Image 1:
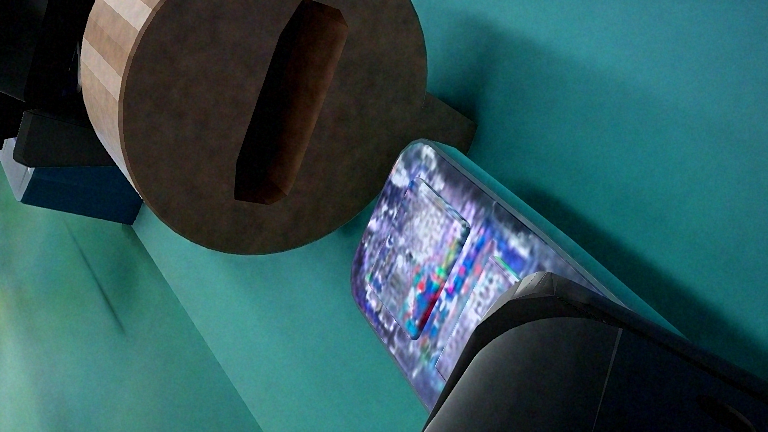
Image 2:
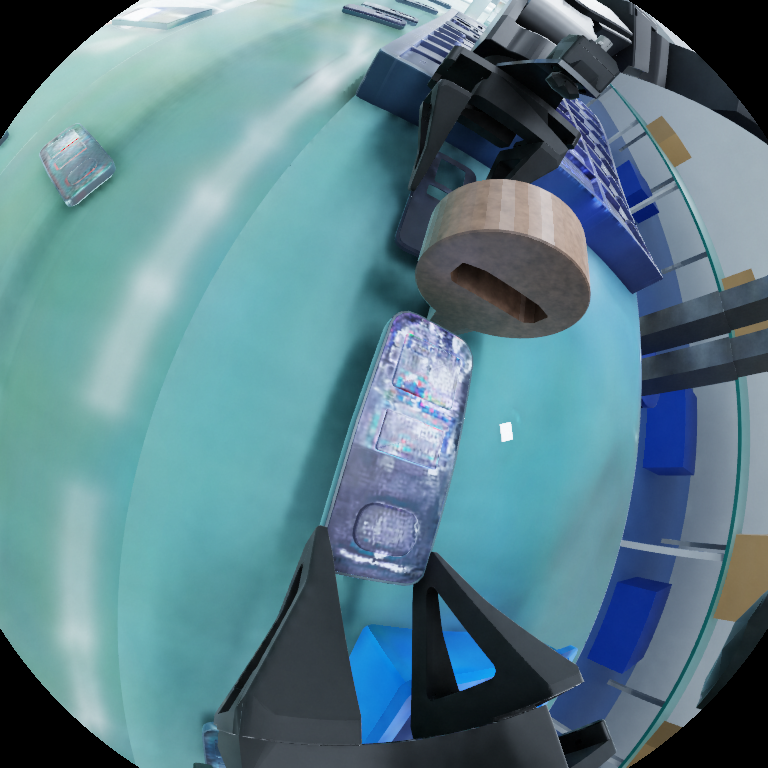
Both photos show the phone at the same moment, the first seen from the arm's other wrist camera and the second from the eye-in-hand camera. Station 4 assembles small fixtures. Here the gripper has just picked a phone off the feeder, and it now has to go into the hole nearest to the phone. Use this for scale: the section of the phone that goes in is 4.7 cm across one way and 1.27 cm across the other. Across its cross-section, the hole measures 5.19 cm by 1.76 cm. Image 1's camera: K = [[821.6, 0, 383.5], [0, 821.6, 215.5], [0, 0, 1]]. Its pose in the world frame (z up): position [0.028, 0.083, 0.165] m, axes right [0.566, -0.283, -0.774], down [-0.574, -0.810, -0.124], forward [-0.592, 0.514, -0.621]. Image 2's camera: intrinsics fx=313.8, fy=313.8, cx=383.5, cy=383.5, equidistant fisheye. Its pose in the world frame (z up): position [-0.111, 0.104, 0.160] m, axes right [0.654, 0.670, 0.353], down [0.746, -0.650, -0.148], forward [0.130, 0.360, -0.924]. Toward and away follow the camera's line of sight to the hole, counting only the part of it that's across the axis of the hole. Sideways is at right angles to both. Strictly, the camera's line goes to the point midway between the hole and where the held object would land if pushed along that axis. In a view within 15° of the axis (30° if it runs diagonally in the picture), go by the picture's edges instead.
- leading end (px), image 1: [387, 209]
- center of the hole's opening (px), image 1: [289, 107]
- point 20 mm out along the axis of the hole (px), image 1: [327, 136]
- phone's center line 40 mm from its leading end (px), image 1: [462, 292]
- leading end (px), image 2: [434, 328]
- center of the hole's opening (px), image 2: [501, 296]
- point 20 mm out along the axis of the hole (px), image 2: [496, 333]
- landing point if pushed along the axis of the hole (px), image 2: [440, 302]
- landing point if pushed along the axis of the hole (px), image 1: [358, 185]
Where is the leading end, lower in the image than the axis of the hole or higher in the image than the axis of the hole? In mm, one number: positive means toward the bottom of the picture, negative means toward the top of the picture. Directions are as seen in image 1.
5
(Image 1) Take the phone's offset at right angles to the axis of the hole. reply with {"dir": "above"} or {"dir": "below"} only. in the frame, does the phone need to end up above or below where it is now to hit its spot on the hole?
{"dir": "above"}
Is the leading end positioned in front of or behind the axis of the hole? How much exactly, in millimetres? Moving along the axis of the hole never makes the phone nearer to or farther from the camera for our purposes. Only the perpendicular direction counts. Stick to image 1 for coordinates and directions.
behind, 32 mm
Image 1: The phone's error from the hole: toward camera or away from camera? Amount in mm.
Away from camera, 32 mm.
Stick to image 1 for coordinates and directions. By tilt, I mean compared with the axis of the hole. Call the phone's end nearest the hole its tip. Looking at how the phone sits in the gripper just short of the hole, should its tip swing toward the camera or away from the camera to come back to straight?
Its tip should swing 5° toward the camera.
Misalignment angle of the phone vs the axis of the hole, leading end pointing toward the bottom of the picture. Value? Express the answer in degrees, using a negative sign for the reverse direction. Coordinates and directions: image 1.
-5
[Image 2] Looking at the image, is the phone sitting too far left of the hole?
Yes
